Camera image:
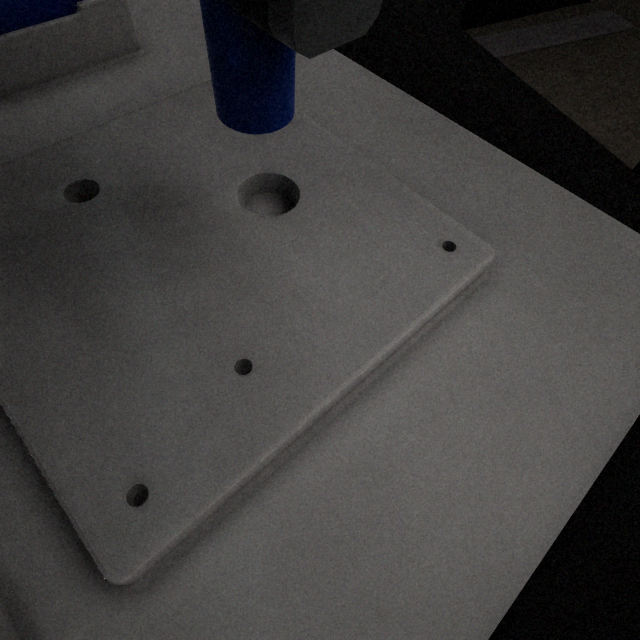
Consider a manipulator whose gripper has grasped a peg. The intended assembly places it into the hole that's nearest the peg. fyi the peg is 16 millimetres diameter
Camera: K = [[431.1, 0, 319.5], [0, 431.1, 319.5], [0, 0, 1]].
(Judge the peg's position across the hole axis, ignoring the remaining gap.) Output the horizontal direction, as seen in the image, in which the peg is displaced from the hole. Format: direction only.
left

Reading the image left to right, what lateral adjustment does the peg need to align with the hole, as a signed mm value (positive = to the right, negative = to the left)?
+1.7 mm

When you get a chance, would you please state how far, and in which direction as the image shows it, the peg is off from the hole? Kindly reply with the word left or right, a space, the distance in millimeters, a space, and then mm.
left 1.7 mm

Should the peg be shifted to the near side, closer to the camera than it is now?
No

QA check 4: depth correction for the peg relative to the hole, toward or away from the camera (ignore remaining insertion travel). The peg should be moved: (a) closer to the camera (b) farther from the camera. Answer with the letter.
b
